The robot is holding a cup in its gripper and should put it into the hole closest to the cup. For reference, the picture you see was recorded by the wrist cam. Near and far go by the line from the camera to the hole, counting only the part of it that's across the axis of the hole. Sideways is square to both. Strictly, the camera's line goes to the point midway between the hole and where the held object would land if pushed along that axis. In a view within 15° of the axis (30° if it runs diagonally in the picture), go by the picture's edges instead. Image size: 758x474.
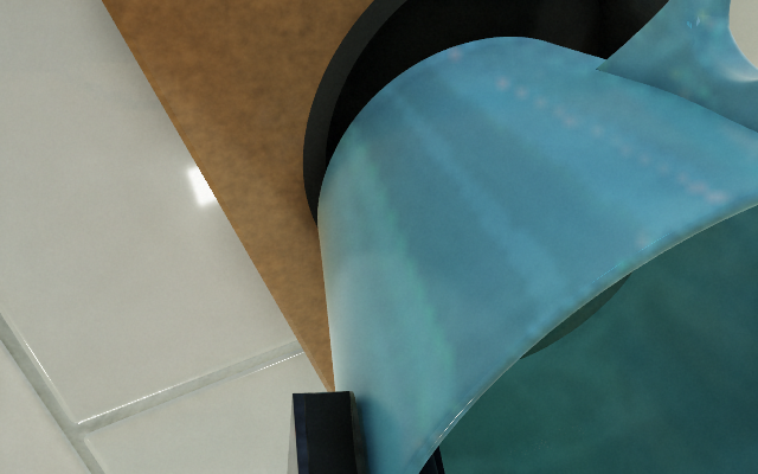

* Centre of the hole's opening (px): (504, 131)
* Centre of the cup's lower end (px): (466, 183)
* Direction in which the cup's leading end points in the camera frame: [-0.35, -0.58, 0.74]
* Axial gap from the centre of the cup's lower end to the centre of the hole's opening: 3.2 mm
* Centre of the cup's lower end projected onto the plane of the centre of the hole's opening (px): (459, 174)
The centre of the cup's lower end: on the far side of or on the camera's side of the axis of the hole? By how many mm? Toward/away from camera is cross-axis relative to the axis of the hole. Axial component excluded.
Far side, 0.4 mm
